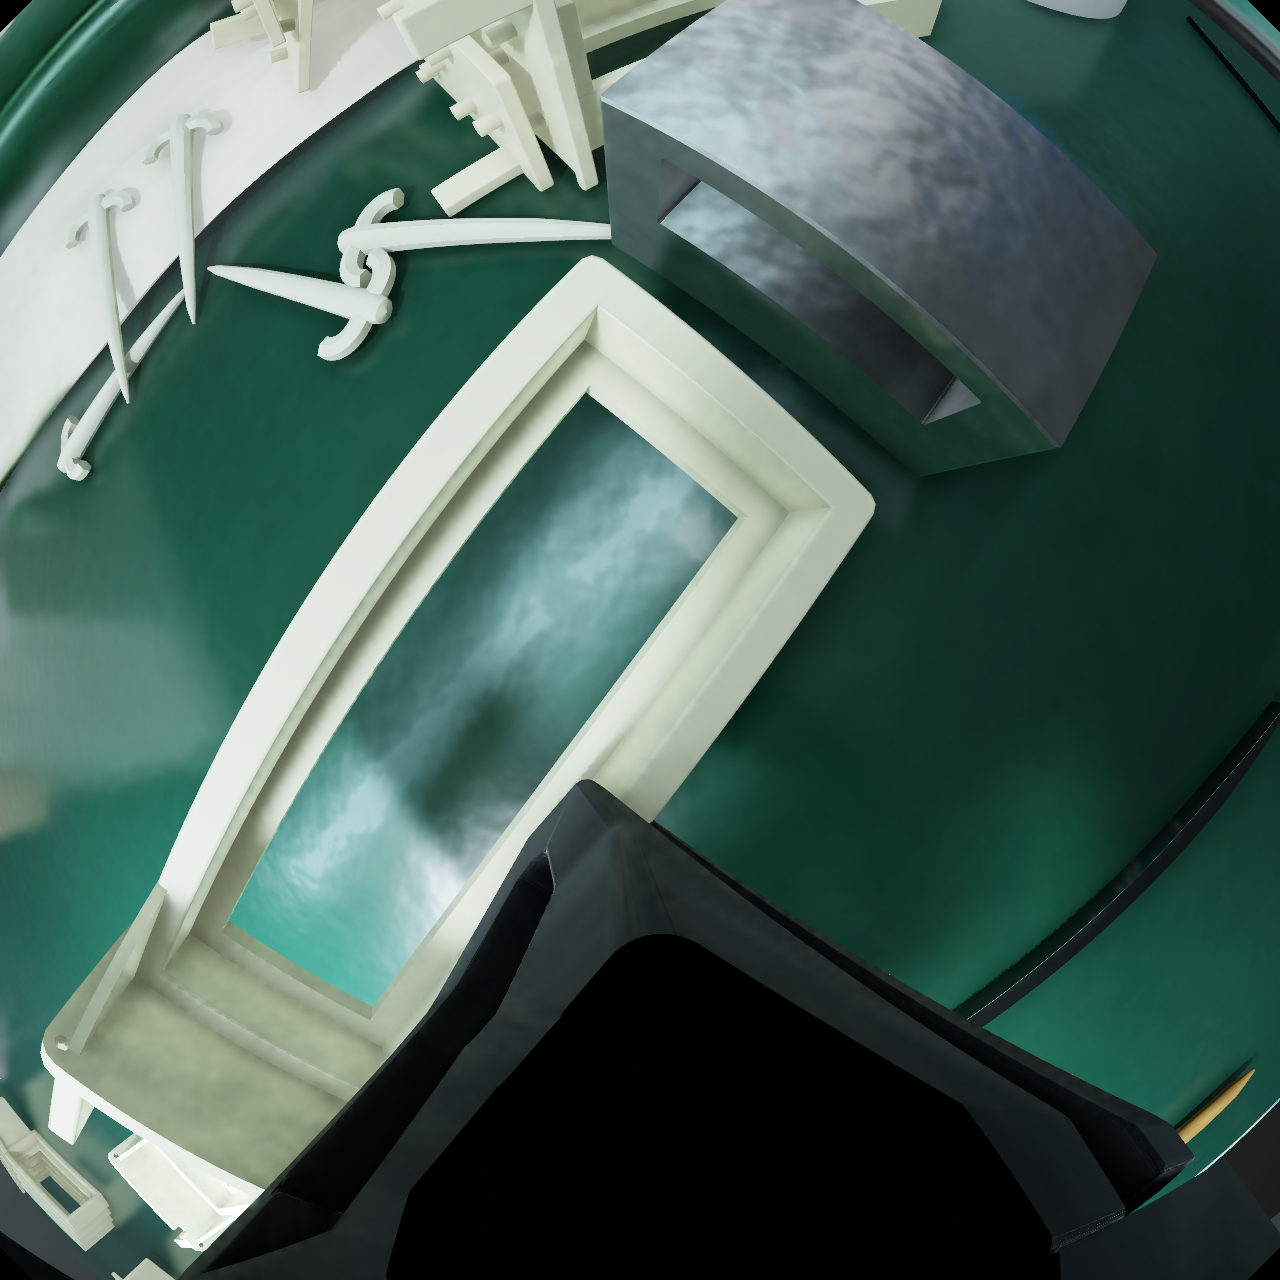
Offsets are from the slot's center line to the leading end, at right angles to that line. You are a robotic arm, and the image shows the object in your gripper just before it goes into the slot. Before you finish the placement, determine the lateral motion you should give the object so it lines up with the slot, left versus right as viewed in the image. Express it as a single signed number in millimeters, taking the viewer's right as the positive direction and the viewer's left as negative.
+0.7 mm
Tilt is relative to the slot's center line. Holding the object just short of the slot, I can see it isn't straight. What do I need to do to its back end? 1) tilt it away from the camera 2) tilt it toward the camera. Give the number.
1
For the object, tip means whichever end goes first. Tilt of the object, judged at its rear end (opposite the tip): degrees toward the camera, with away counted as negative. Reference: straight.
8°
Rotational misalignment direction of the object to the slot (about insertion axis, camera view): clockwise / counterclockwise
clockwise
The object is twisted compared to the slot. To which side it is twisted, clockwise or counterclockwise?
Clockwise
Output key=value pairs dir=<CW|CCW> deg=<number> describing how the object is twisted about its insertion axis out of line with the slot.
dir=CW deg=9
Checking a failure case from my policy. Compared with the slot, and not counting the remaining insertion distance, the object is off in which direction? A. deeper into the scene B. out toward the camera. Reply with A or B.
A
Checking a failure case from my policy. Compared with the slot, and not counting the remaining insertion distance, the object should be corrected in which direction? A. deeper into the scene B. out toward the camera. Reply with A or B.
B
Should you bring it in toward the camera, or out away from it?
In toward the camera
